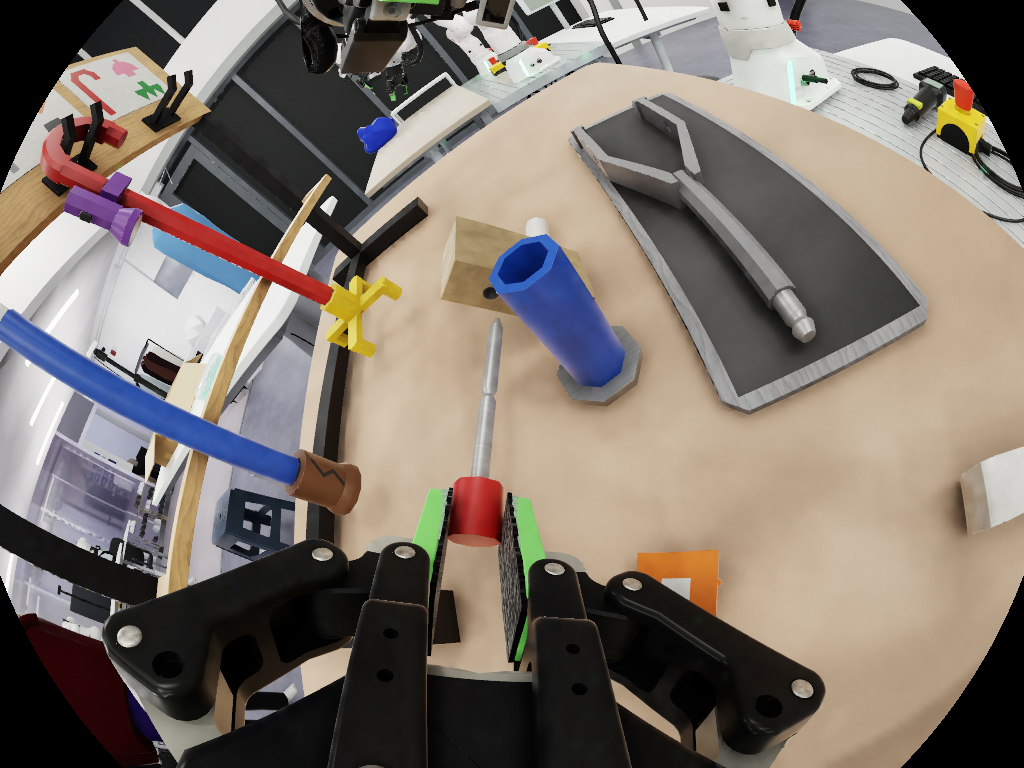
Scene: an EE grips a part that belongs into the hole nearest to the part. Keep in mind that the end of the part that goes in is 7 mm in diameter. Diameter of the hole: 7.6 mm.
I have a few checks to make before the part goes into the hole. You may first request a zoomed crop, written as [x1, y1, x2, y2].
[440, 250, 540, 350]
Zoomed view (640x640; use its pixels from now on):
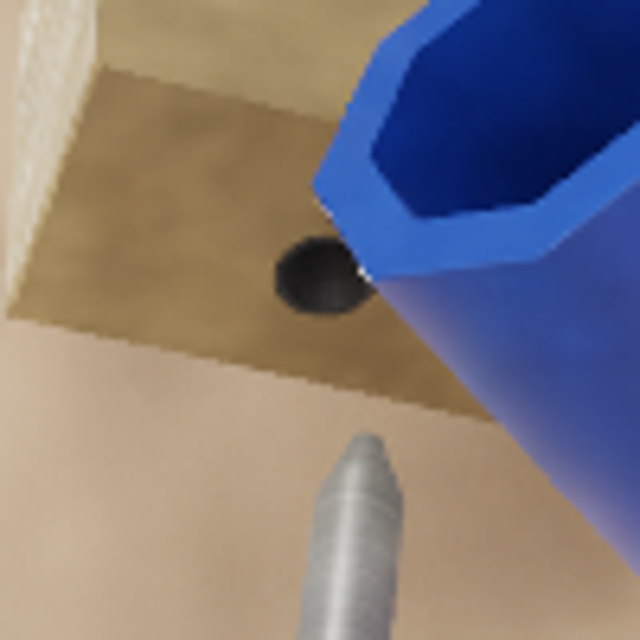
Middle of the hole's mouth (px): [326, 276]
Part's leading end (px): [367, 443]
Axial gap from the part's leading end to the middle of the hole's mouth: 17.6 mm
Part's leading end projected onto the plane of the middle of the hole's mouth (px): [351, 300]
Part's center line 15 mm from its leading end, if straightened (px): [381, 582]
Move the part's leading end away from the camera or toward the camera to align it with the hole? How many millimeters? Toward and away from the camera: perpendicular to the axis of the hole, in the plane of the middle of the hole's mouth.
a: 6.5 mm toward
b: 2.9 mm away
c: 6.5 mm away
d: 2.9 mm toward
d
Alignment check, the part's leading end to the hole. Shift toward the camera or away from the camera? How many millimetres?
Toward, 2.9 mm
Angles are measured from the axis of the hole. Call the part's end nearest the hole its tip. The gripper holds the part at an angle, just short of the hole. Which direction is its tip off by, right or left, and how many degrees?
Right, 9 degrees
